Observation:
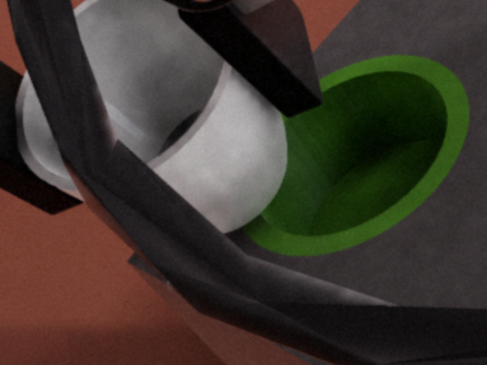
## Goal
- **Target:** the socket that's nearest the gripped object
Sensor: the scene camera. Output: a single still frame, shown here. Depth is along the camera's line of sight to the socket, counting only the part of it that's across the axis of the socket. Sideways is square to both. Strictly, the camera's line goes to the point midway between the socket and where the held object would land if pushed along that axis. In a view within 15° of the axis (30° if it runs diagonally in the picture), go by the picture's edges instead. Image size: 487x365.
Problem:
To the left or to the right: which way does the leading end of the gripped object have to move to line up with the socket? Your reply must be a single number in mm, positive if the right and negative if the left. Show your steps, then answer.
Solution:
Leading end at (225, 172), socket at (348, 149)
Gap along the axis ≈ 7.5 mm
Pushed straight in, it lands at (244, 196)
Its miss has a component of 111.2 px to the left
Scale that way ≈ 5.15 px/mm
Offset = 111.2 / 5.15 = 21.6 mm
Answer: 21.6
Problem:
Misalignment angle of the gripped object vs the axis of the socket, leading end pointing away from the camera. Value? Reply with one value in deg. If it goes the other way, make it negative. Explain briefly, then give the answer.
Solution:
If it were straight, the gripped object would be seen about 54° from end-on
It's seen about 41° from end-on
Its rear end leans 54 - 41 = 13° nearer to the camera, so its leading end points further from the camera
Answer: 13
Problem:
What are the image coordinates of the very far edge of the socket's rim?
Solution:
(308, 101)
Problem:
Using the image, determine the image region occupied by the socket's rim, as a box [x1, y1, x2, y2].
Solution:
[253, 71, 447, 236]
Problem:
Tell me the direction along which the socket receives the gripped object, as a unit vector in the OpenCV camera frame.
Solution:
[0.41, 0.66, 0.63]
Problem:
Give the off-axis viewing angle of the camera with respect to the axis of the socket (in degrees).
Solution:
52°
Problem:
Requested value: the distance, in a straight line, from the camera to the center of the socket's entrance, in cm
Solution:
23.6 cm
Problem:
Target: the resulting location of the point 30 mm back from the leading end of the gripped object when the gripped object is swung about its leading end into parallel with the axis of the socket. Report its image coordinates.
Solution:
(138, 65)
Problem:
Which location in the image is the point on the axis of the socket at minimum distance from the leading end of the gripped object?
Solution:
(330, 124)
